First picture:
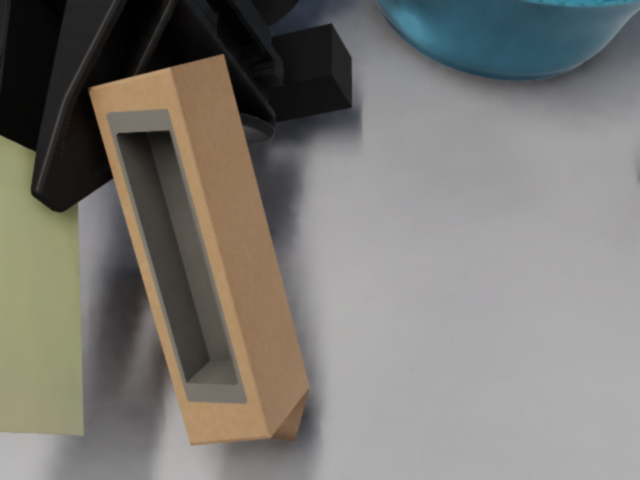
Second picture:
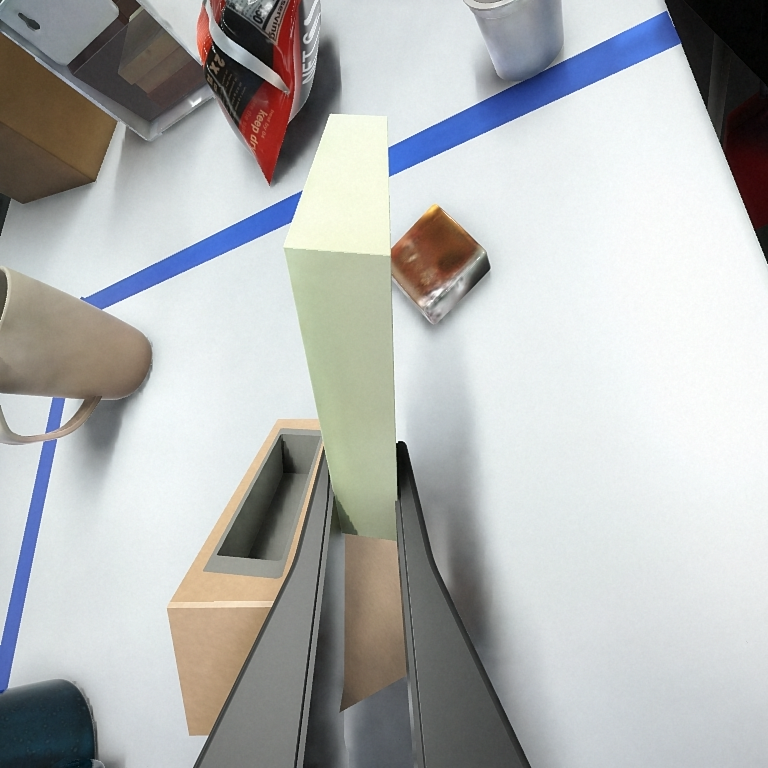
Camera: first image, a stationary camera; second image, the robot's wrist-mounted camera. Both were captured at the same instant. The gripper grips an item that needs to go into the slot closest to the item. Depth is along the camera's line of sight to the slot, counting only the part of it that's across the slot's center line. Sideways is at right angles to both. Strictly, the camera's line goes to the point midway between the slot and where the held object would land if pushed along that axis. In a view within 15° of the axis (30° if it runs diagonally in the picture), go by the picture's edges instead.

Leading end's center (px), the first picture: (58, 298)
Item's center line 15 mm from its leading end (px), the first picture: (23, 292)

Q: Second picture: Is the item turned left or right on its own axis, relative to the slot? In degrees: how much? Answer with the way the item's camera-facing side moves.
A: 0°
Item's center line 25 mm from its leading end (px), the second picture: (371, 367)
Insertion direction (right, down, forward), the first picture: [0.30, -0.27, 0.92]

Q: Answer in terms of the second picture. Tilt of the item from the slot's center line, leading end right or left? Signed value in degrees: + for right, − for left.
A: 3

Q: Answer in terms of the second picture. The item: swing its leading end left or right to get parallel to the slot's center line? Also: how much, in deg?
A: 3° left
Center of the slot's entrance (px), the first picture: (178, 261)
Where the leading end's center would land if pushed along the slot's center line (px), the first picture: (90, 279)

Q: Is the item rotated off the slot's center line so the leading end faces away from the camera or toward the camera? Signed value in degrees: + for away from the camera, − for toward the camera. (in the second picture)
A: 26
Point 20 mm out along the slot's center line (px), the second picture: (276, 422)
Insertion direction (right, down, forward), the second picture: [0.00, 0.96, 0.29]
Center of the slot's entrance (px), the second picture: (280, 481)
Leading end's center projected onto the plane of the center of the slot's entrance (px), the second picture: (372, 479)
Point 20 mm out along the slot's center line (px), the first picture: (145, 283)
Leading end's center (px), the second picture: (372, 429)

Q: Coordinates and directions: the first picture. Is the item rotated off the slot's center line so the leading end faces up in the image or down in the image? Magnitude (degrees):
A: 24° down

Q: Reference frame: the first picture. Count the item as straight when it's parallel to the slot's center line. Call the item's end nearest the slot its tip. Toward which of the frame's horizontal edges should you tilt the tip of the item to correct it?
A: Toward the top edge
